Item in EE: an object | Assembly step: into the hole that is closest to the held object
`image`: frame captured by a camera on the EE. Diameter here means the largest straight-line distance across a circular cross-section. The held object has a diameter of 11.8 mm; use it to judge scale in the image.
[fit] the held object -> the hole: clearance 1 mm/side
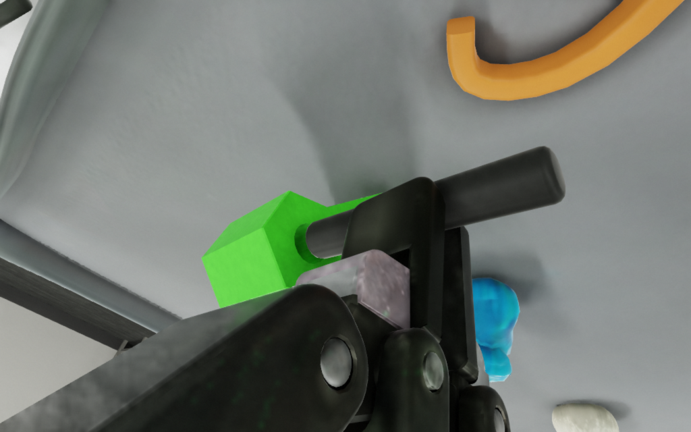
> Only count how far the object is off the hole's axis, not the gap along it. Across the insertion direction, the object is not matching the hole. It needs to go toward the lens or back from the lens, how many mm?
Back from the lens, 4.2 mm.
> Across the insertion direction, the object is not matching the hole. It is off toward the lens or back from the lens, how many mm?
Toward the lens, 4.2 mm.
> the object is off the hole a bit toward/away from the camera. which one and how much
toward, 4.2 mm
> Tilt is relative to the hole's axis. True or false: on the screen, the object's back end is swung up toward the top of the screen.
False
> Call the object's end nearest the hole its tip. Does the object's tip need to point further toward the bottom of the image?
Yes
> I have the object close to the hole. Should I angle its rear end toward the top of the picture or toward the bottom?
Top
